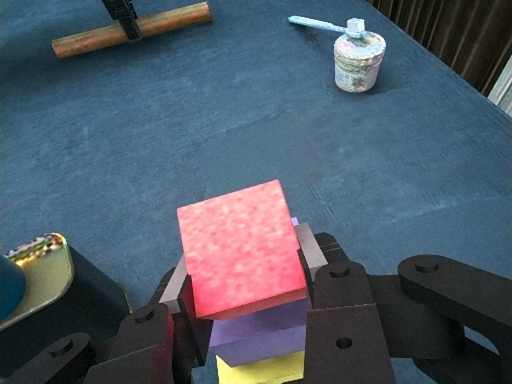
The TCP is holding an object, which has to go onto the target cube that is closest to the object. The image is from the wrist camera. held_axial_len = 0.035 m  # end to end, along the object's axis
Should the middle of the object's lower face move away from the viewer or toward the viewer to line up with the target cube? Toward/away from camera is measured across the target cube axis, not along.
Away

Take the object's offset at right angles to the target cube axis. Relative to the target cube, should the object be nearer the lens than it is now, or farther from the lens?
Farther

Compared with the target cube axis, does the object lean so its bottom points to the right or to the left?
Right

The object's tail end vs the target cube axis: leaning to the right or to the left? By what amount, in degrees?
Left, 4.4°

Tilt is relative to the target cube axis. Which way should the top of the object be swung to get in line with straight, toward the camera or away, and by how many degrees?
Away from the camera, 13.1°

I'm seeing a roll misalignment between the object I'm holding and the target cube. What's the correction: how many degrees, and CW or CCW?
1.9° CW

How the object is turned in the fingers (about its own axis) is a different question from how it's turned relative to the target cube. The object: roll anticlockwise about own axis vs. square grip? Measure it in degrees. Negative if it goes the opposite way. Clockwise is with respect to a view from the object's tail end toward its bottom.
2.9
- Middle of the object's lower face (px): (254, 264)
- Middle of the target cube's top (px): (256, 275)
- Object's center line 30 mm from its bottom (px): (242, 247)
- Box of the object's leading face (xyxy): [204, 212, 310, 321]
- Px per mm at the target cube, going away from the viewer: 2.1
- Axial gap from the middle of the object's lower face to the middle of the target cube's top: 16.4 mm
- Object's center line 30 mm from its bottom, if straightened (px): (243, 227)
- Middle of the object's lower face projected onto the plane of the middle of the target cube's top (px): (259, 279)
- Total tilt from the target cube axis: 13.8°
